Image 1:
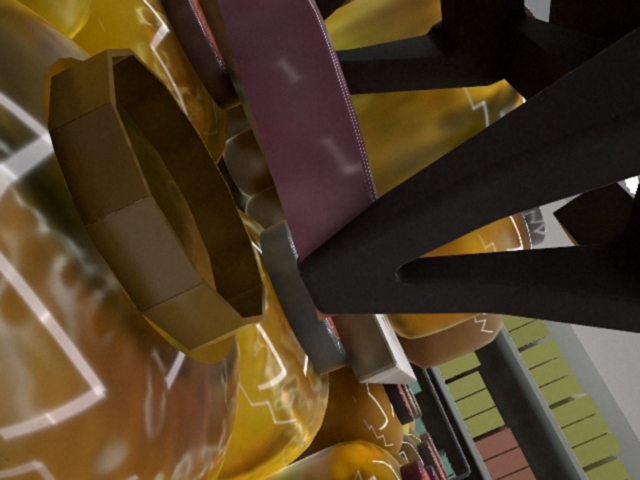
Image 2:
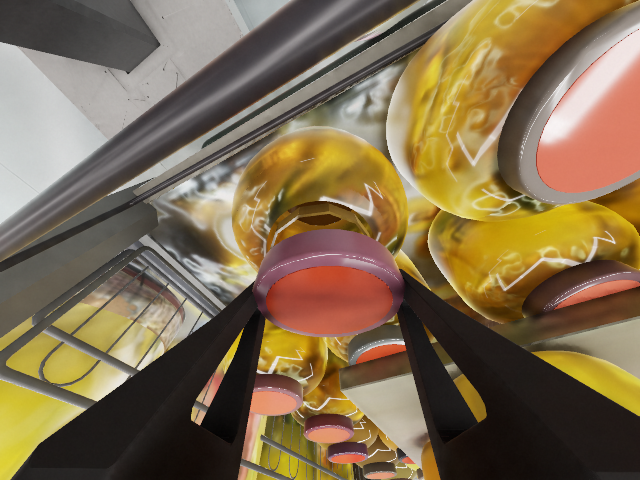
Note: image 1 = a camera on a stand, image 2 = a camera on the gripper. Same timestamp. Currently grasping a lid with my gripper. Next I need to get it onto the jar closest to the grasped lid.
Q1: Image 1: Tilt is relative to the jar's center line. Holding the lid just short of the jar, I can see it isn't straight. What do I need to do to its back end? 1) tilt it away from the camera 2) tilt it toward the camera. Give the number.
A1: 2
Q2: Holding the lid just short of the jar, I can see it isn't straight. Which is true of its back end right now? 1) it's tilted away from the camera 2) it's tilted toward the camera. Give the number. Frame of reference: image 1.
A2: 1
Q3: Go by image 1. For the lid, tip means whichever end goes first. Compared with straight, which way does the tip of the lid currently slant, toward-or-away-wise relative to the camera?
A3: Toward the camera
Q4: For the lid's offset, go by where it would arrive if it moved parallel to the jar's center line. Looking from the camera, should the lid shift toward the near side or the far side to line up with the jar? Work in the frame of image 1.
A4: Near side
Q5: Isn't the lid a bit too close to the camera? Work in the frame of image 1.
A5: No
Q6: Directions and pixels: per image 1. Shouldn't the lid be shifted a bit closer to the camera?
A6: Yes
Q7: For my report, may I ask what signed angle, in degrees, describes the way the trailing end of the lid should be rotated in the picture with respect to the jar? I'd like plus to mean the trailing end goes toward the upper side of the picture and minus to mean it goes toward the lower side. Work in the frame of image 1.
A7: +8°
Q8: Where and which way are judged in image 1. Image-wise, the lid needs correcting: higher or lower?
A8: Higher
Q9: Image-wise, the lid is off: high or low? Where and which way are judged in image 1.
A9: Low
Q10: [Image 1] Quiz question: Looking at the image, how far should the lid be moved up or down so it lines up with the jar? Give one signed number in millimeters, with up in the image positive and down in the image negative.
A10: +0.9 mm
